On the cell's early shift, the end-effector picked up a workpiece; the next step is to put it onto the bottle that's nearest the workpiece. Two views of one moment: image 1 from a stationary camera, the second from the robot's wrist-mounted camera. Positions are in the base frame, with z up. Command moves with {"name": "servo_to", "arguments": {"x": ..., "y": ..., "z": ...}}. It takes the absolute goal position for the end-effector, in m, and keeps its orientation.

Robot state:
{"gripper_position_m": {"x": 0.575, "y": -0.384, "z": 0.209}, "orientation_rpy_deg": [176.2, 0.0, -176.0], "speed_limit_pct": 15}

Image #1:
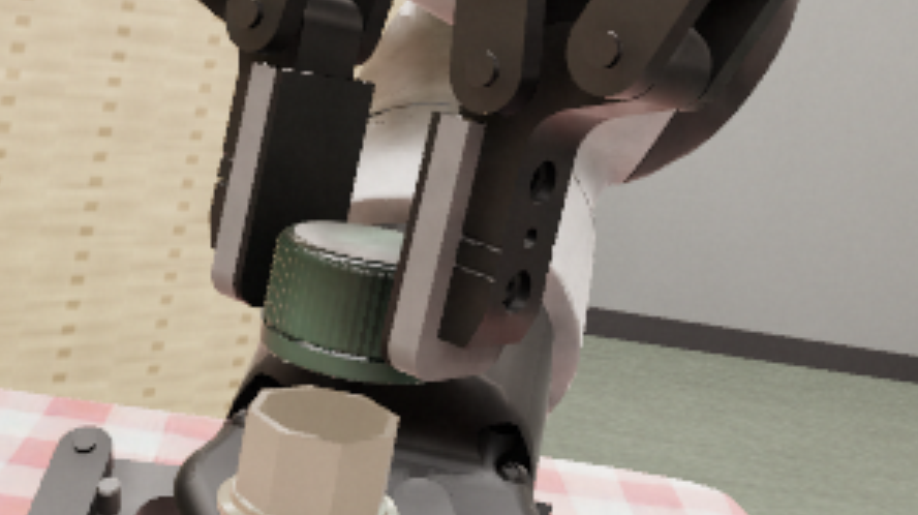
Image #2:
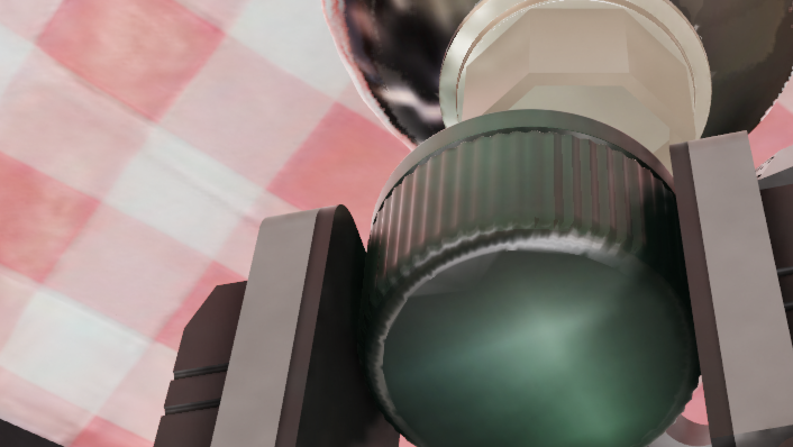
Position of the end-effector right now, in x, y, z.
{"x": 0.575, "y": -0.384, "z": 0.209}
